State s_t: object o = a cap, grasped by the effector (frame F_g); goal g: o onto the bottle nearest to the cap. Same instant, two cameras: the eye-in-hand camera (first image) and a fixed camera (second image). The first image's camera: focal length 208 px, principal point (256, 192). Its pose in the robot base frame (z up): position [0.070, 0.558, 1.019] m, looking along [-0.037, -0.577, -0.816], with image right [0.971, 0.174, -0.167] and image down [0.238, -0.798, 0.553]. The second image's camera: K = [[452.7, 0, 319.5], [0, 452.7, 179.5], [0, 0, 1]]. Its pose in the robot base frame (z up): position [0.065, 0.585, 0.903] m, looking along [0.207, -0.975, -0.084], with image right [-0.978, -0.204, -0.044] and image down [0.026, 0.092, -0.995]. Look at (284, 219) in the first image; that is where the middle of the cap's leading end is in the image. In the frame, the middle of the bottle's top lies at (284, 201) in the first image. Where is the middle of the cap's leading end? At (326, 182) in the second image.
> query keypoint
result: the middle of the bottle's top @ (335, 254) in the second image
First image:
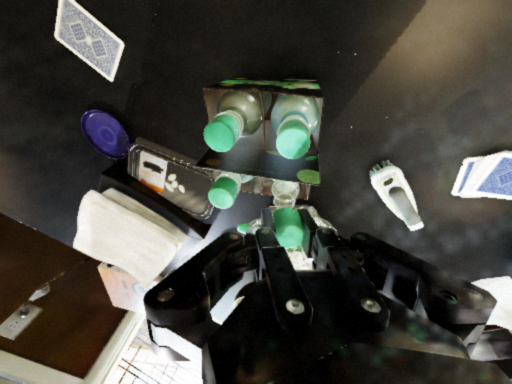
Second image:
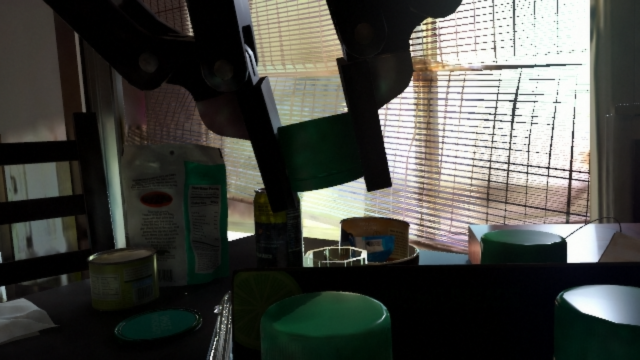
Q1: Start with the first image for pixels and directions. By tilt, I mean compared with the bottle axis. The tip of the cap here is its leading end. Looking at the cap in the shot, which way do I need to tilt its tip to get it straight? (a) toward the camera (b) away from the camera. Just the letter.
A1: a

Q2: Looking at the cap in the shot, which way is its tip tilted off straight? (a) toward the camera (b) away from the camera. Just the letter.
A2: b

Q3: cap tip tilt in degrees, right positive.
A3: -10

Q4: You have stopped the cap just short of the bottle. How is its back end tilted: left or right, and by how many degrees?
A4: Right, 10°

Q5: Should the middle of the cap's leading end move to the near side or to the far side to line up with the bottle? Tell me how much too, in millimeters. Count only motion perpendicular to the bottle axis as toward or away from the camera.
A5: near side, 1 mm
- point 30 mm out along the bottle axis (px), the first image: (282, 224)
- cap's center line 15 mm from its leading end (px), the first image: (287, 232)
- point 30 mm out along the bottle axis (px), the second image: (331, 157)
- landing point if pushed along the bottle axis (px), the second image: (329, 253)
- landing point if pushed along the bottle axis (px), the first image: (286, 203)
